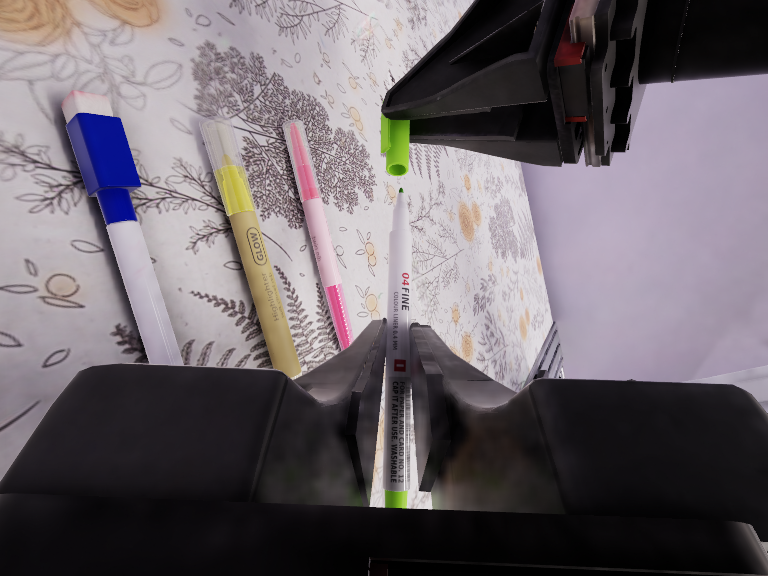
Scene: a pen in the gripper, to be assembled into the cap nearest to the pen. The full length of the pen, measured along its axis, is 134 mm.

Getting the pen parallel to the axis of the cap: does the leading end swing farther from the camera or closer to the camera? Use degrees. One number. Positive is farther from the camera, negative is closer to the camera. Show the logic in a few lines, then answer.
If it were straight, the pen would be seen about 58° from end-on
It's seen about 58° from end-on
Its back end leans 58 - 58 = 0°
Final answer: 0

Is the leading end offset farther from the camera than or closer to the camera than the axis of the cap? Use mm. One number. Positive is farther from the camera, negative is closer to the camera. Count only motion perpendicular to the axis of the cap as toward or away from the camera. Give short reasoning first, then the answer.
Leading end at [401, 187], cap at [397, 169]
Gap along the axis ≈ 12.2 mm
Pushed straight in, it lands at [401, 165]
Its miss has a component of 4.7 px closer to the camera
Scale that way ≈ 1.26 px/mm
Offset = 4.7 / 1.26 = 3.7 mm
Final answer: -3.7

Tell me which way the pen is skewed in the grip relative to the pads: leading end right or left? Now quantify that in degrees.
0 degrees

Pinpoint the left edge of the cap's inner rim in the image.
[388, 169]

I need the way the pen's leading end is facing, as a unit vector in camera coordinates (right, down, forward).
[0.03, -0.96, 0.28]

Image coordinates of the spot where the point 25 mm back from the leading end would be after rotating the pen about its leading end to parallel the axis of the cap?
[400, 236]
